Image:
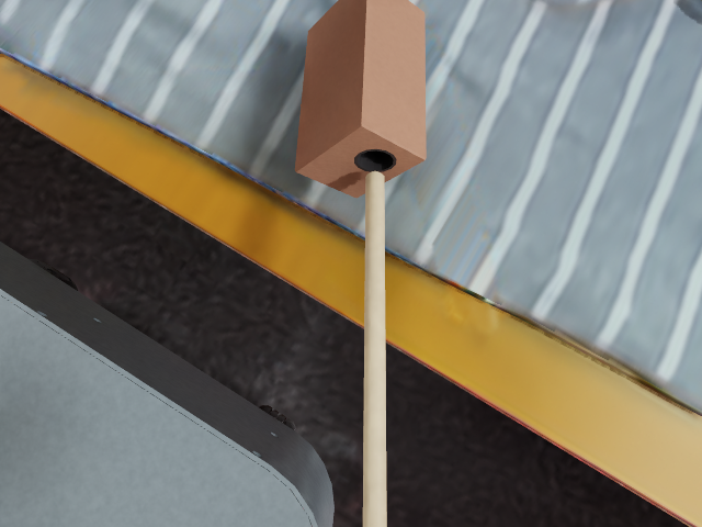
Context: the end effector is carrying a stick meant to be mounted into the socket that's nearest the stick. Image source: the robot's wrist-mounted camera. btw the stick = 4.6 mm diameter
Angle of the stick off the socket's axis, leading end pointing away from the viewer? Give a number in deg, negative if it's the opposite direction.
+0.6

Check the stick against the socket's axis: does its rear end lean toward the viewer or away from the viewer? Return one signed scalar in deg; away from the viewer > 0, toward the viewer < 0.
-0.6

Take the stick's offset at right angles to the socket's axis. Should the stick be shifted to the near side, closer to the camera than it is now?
Yes

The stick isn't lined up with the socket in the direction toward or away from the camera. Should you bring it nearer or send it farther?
Nearer

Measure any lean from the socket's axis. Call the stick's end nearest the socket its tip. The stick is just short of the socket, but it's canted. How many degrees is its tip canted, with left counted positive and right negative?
+1.5°

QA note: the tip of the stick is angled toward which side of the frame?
Left

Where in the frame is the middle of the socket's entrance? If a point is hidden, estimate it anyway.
(375, 161)

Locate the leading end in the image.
(375, 173)

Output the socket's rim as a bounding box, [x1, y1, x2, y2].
[357, 151, 393, 170]

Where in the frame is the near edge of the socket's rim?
(375, 150)

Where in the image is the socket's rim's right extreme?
(393, 161)

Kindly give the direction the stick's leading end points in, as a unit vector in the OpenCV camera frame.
[0.02, -0.93, 0.38]

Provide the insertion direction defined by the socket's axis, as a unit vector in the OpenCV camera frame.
[0.04, -0.93, 0.37]

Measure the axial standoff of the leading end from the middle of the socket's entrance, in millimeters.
2.6 mm

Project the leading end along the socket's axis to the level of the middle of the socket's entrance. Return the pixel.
(375, 164)
